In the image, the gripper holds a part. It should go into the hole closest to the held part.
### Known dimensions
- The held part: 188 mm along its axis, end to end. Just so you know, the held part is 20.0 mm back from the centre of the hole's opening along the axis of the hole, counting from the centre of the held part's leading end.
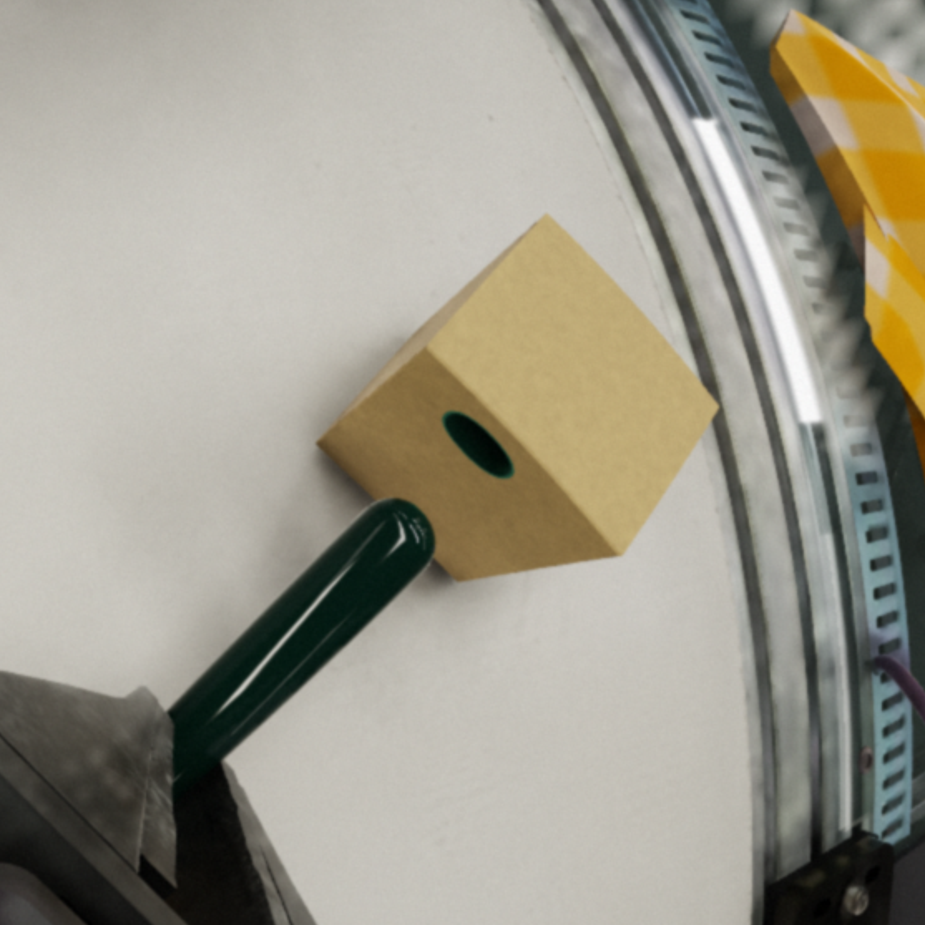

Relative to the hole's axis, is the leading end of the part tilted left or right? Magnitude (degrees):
5° right
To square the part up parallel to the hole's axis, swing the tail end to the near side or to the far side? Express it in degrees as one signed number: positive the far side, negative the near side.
-1
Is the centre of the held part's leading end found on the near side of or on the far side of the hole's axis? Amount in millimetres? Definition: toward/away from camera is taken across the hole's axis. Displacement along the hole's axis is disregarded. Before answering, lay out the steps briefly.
Leading end at [420, 514], hole at [478, 445]
Gap along the axis ≈ 20.0 mm
Pushed straight in, it lands at [482, 438]
Its miss has a component of 8.0 px to the near side
Scale that way ≈ 2.63 px/mm
Offset = 8.0 / 2.63 = 3.0 mm
Answer: 3.0 mm to the near side
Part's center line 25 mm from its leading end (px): [321, 611]
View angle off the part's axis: 68°
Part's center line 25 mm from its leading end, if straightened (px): [331, 620]
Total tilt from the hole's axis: 5°
